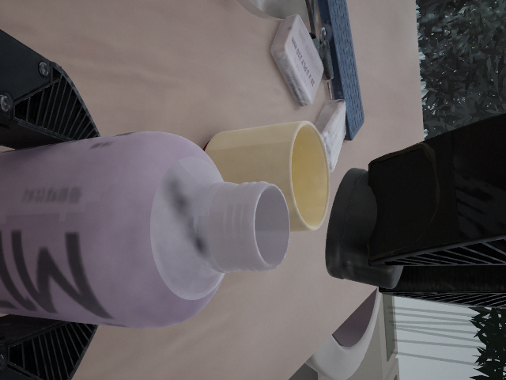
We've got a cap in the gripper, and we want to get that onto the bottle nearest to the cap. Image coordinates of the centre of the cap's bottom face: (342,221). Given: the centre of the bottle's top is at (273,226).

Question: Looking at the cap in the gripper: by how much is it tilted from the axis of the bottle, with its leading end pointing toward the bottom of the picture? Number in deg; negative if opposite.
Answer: -13
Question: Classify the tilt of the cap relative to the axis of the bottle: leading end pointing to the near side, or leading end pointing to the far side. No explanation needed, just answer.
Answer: near side
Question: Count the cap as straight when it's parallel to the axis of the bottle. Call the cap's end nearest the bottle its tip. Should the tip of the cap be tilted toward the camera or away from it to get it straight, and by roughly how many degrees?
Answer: Away from the camera, 4°
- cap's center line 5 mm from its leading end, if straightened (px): (360,221)
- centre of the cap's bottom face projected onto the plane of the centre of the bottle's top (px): (285,222)
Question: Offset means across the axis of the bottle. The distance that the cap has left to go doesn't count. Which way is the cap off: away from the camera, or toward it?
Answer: away
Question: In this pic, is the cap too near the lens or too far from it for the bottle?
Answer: Too far
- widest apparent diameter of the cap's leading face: 111 px
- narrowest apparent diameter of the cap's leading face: 26 px
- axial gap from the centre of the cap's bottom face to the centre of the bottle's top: 17.4 mm
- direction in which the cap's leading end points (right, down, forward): [-0.89, -0.18, 0.42]
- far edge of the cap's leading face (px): (354,221)
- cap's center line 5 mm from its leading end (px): (360,225)
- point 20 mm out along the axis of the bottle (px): (342,225)
